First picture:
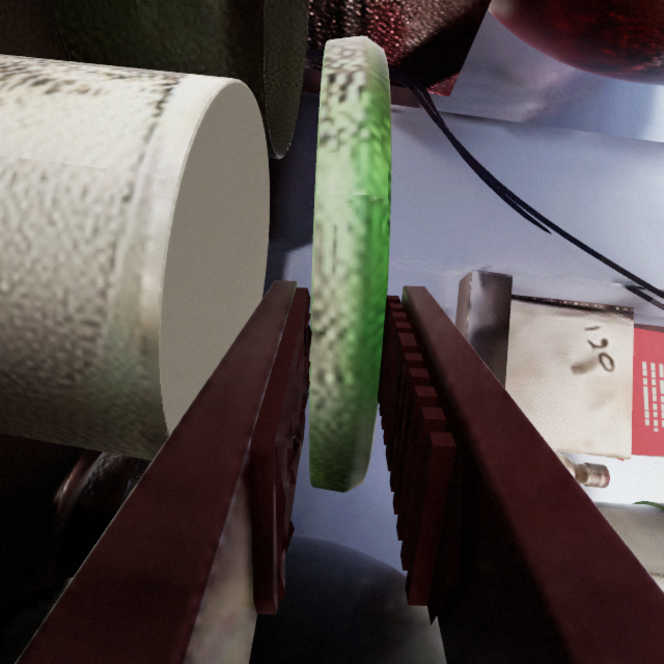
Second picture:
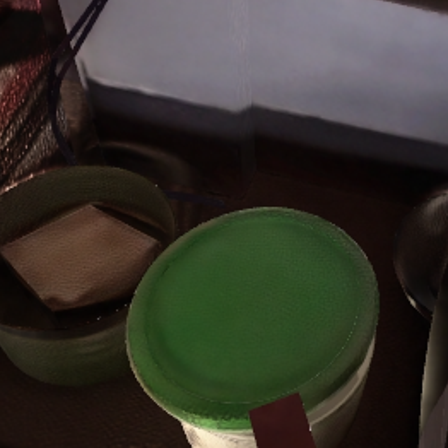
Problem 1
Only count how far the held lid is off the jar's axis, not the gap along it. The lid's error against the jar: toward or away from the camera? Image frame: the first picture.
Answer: Toward

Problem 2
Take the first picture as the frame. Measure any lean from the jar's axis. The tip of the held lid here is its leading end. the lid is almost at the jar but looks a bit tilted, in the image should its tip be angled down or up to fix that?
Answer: its tip should be angled up.

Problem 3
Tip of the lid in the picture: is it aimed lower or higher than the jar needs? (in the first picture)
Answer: lower

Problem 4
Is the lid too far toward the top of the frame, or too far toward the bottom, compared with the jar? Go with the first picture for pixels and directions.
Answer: Too far toward the top

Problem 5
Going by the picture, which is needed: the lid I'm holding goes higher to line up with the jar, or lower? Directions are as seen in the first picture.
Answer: lower

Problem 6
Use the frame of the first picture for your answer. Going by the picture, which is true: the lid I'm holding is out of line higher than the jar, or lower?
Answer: higher
